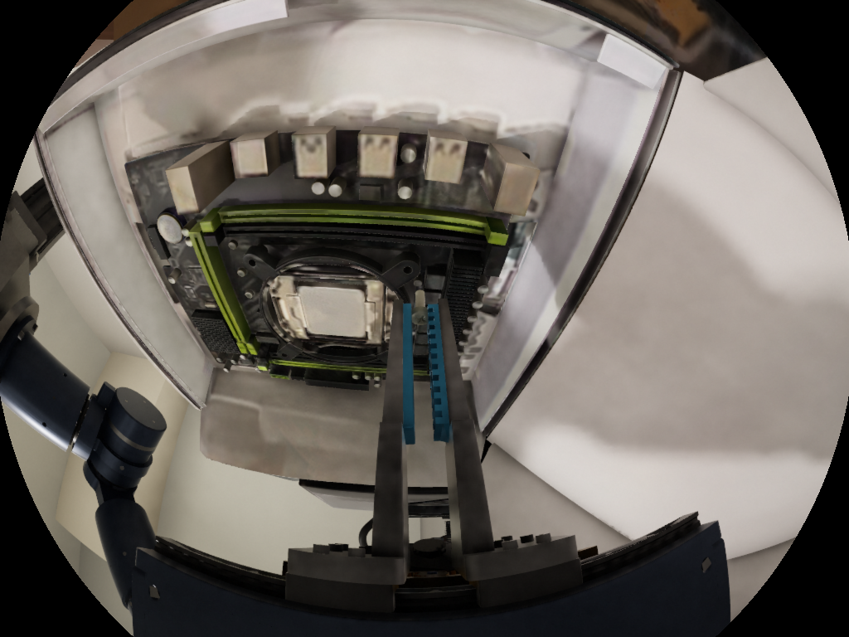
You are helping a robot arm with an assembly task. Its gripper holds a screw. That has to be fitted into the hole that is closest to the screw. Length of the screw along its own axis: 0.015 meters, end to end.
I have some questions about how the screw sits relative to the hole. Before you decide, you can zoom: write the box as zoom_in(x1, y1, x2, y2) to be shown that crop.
zoom_in(390, 230, 500, 340)
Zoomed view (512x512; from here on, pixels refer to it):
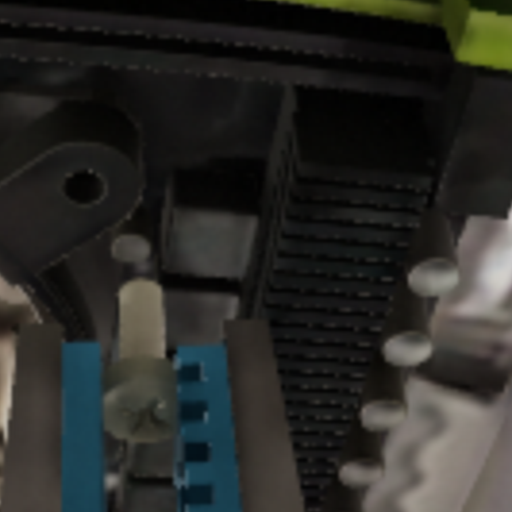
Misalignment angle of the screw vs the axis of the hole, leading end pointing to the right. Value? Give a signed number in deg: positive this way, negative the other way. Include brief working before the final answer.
Leading end at [140, 292]
10 mm back along its center line: [143, 371]
If it were straight, that would be at [142, 371]
The difference has a component of 0.9 px to the right
At about 11.72 px/mm, that's 0.9 / 11.72 = 0.1 mm
Its back end leans asin(0.1 / 10) = 1° that way, so its leading end points to the left
Final answer: -1
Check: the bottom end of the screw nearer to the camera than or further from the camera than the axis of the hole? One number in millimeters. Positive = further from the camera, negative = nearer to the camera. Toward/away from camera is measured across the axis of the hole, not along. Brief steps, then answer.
Leading end at [140, 292], hole at [84, 188]
Gap along the axis ≈ 17.8 mm
Pushed straight in, it lands at [138, 171]
Its miss has a component of 17.3 px nearer to the camera
Scale that way ≈ 7.8 px/mm
Offset = 17.3 / 7.8 = 2.2 mm
Final answer: -2.2
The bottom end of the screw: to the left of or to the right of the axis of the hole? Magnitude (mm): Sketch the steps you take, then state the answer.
Leading end at [140, 292], hole at [84, 188]
Gap along the axis ≈ 17.8 mm
Pushed straight in, it lands at [138, 171]
Its miss has a component of 54.2 px to the right
Scale that way ≈ 9.96 px/mm
Offset = 54.2 / 9.96 = 5.4 mm
Final answer: right, 5.4 mm
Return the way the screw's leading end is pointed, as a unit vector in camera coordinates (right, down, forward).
[-0.03, -0.74, 0.68]
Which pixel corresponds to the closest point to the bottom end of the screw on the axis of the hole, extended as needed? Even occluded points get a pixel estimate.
[80, 309]
